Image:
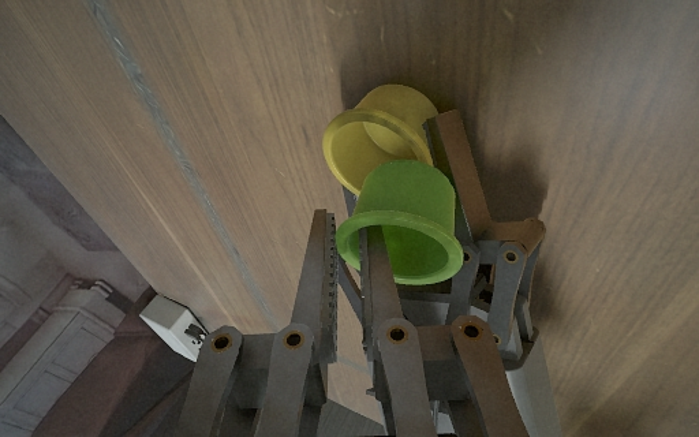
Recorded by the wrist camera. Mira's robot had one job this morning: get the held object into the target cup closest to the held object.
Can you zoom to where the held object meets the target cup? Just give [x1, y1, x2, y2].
[290, 30, 580, 320]
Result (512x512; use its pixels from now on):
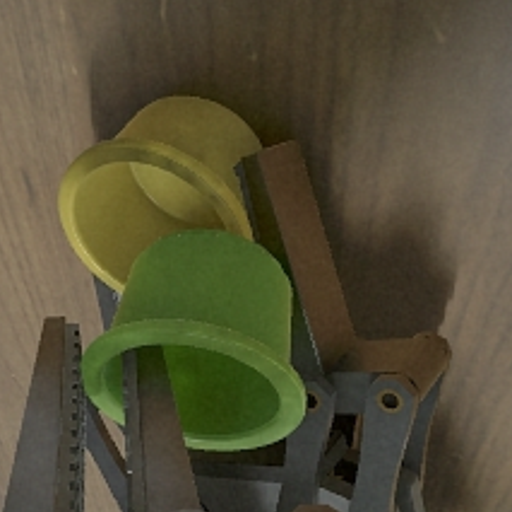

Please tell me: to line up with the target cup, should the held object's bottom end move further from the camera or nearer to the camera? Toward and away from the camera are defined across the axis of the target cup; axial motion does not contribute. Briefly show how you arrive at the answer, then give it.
Leading end at [211, 279], target cup at [148, 237]
Gap along the axis ≈ 6.9 mm
Pushed straight in, it lands at [220, 261]
Its miss has a component of 16.2 px nearer to the camera
Scale that way ≈ 2.68 px/mm
Offset = 16.2 / 2.68 = 6.0 mm
So: further

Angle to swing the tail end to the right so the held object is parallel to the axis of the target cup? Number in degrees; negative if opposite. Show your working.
Leading end at [211, 279]
30 mm back along its center line: [191, 381]
If it were straight, that would be at [163, 367]
The difference has a component of 31.8 px to the right
At about 4.45 px/mm, that's 31.8 / 4.45 = 7.1 mm
Its tail end leans asin(7.1 / 30) = 14° that way, so its leading end points to the left
So: -14

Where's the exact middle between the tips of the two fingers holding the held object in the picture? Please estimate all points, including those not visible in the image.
[102, 362]

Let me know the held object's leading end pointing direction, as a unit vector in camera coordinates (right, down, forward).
[0.23, -0.81, 0.54]

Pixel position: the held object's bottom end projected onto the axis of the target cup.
[137, 254]
